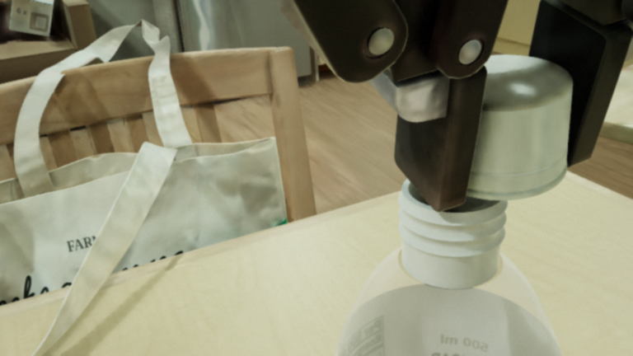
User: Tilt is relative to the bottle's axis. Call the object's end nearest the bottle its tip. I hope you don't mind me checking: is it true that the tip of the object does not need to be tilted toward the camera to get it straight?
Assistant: No
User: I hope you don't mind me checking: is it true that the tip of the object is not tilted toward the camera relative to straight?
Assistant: Yes
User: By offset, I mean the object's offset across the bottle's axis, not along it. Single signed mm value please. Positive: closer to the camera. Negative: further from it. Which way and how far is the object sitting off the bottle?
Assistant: -4.4
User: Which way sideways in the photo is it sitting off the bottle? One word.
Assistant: right
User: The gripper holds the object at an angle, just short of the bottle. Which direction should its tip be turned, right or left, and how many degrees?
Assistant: Left, 2 degrees
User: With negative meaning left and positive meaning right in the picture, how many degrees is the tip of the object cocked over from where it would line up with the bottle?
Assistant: 2°
